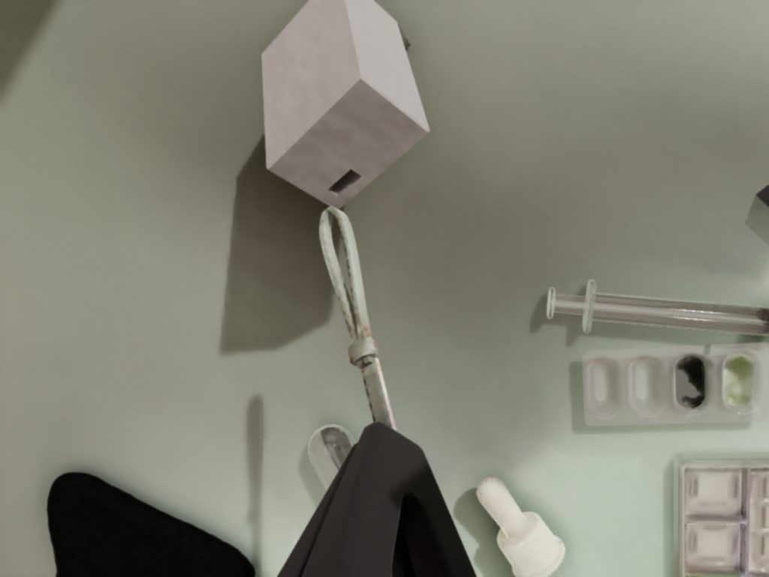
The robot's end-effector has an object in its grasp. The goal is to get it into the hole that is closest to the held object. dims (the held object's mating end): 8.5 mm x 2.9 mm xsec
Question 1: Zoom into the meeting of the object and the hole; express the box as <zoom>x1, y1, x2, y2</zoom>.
<zoom>250, 100, 470, 320</zoom>
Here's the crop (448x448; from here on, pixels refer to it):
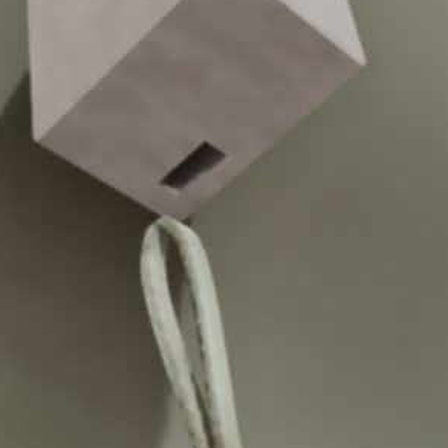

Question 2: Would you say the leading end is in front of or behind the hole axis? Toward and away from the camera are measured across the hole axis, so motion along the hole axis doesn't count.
In front

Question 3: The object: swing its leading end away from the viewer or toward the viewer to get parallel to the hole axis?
Away

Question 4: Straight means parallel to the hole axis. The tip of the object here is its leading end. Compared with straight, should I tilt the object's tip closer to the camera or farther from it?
Farther from the camera.

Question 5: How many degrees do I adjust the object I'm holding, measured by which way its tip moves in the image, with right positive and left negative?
5°

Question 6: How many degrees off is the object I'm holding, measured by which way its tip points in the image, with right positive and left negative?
-5°

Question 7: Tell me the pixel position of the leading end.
(163, 225)

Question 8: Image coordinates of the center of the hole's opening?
(191, 169)

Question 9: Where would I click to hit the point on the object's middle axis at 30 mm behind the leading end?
(213, 430)

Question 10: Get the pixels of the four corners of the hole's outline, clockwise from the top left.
(157, 183), (205, 140), (226, 155), (179, 196)

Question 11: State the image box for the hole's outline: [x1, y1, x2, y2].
[157, 140, 226, 196]

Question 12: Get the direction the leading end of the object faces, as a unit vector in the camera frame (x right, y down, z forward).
[-0.23, -0.84, 0.49]

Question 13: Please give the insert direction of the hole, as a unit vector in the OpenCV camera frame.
[-0.14, -0.78, 0.61]

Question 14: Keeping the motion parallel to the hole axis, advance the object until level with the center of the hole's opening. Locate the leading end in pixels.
(152, 140)

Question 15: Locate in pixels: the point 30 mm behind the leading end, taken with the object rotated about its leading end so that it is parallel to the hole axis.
(187, 415)

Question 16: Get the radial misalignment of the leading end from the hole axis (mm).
7.7 mm
